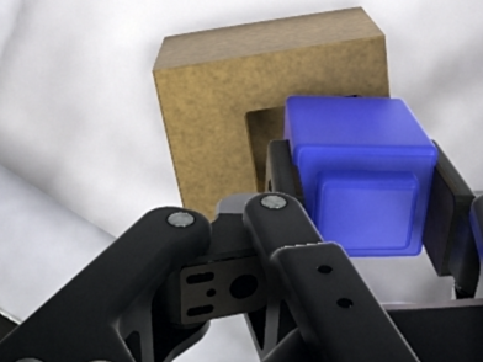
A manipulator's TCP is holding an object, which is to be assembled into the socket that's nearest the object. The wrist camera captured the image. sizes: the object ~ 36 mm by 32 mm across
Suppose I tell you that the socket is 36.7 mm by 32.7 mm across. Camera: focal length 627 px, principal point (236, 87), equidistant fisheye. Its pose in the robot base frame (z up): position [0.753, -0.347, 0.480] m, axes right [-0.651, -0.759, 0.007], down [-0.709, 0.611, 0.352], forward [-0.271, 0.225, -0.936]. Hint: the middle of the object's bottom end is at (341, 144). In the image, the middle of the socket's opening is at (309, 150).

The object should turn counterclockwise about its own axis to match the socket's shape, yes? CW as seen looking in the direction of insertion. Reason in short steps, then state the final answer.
Across its leading end, its midline runs from (283, 143) to (398, 145)
Matched to the socket, that would run from (283, 153) to (398, 136)
So it's rolled about 10° clockwise
Final answer: Yes
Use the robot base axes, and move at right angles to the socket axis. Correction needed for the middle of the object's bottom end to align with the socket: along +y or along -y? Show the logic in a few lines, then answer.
Move right ≈ -10.0 mm, along [-0.37, -0.93, 0.00]
Move to the far side ≈ 0.3 mm, along [-0.93, 0.37, 0.00]
y: -10.0 × -0.93 + 0.3 × 0.37 = 9.4 mm
Final answer: +y
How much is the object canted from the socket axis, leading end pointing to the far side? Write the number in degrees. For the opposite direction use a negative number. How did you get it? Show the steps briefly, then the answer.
If it were straight, the object would be seen about 28° from end-on
It's seen about 24° from end-on
Its rear end leans 28 - 24 = 4° to the near side, so its leading end points to the far side
Final answer: +4
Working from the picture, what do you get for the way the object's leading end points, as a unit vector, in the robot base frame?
[-0.06, 0.01, -1.00]
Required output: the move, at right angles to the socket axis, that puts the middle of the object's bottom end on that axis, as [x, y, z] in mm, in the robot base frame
[3.4, 9.4, 0.0]
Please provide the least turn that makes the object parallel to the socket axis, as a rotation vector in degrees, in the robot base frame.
[-1, -3, 0]
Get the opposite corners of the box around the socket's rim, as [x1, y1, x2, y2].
[243, 93, 371, 203]
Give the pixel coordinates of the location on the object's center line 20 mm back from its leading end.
(351, 173)
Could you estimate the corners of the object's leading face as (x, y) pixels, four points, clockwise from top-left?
(285, 93), (404, 96), (392, 191), (281, 190)
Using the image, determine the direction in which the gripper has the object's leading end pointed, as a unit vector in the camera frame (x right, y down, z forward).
[0.02, -0.31, 0.95]
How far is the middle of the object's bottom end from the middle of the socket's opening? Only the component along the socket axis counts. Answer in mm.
3.1 mm
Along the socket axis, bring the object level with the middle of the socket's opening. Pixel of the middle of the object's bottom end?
(340, 140)
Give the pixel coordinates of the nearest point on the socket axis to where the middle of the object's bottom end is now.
(311, 155)
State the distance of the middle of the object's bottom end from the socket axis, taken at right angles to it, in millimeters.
10.0
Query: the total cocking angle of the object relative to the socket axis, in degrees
3
